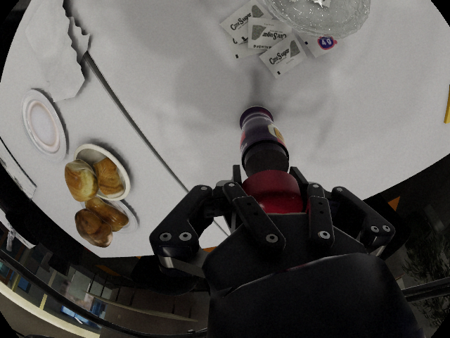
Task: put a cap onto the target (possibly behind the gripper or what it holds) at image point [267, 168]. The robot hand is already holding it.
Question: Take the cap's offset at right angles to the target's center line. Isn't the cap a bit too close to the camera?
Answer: No
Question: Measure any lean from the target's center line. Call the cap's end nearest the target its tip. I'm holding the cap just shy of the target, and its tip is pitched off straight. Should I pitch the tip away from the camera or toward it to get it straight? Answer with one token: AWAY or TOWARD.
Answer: AWAY
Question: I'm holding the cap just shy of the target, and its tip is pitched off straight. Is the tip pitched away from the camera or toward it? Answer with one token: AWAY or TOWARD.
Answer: TOWARD
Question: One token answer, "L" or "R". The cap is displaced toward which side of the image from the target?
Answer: L
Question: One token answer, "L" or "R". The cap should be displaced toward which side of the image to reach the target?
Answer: R
